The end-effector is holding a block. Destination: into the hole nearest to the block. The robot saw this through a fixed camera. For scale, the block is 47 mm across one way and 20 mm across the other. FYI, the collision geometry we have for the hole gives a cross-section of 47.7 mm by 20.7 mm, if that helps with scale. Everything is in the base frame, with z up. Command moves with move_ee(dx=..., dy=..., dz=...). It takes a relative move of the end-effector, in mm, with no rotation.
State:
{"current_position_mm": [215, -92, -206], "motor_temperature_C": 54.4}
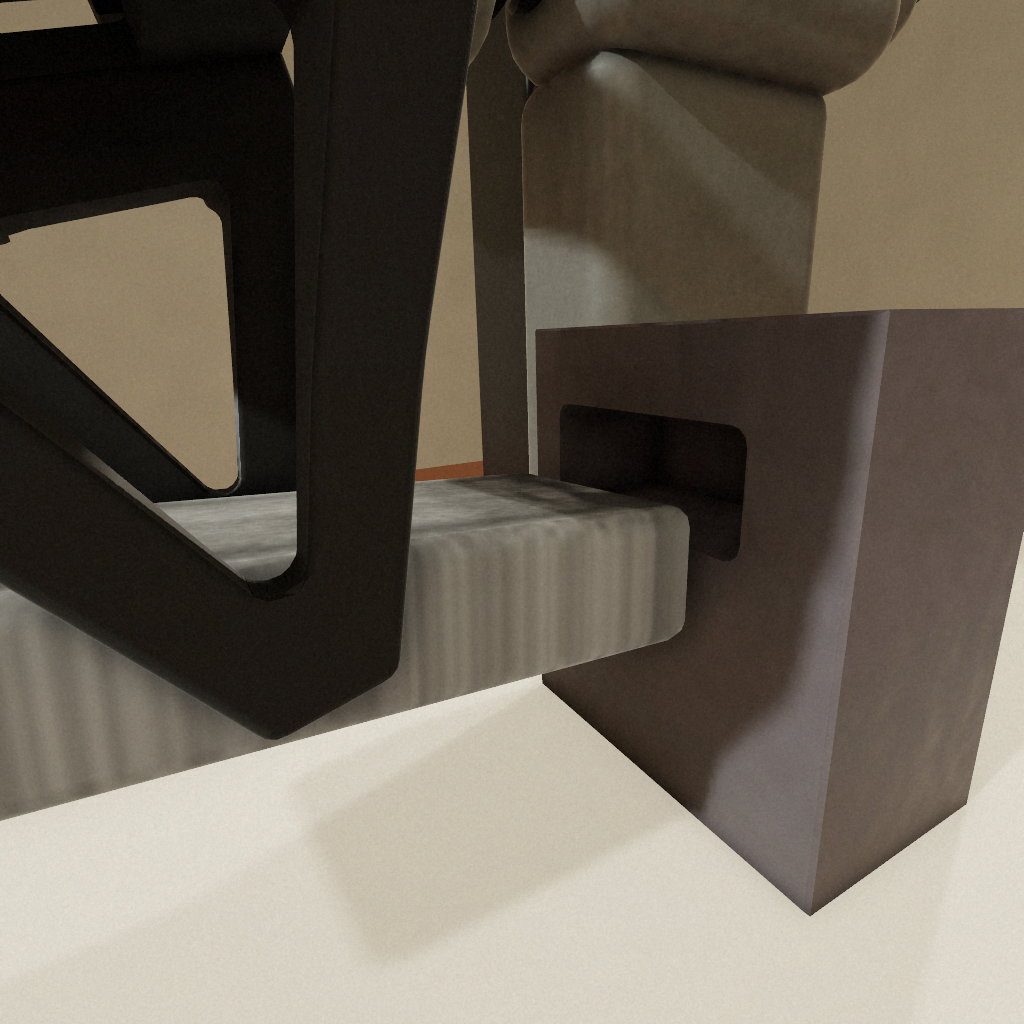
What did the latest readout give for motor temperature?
54.4 C
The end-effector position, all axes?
[215, -92, -206]
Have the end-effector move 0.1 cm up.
move_ee(dx=0, dy=0, dz=1)
